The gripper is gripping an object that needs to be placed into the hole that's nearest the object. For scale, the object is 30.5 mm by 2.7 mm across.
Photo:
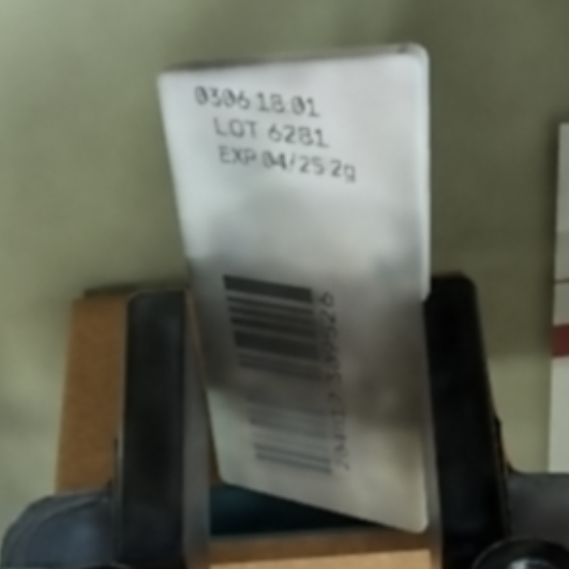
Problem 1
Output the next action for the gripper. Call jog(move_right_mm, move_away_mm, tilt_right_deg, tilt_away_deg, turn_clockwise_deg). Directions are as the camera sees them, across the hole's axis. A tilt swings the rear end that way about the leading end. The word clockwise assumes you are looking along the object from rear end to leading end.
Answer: jog(0.7, 0.1, 1, 0, -24)

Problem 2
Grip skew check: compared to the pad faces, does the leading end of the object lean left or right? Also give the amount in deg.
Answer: 0°

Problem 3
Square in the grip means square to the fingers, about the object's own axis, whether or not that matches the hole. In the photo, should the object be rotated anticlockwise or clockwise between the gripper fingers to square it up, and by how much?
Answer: It should be rotated 21° anticlockwise between the fingers.
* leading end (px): (322, 502)
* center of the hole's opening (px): (327, 505)
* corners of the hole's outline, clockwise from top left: (200, 491), (450, 473), (459, 519), (200, 538)
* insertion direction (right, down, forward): [0.06, 0.64, 0.77]
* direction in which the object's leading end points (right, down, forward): [0.07, 0.63, 0.77]
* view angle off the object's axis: 38°
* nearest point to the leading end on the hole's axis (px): (327, 502)
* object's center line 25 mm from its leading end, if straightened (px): (318, 377)
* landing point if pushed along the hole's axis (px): (322, 506)
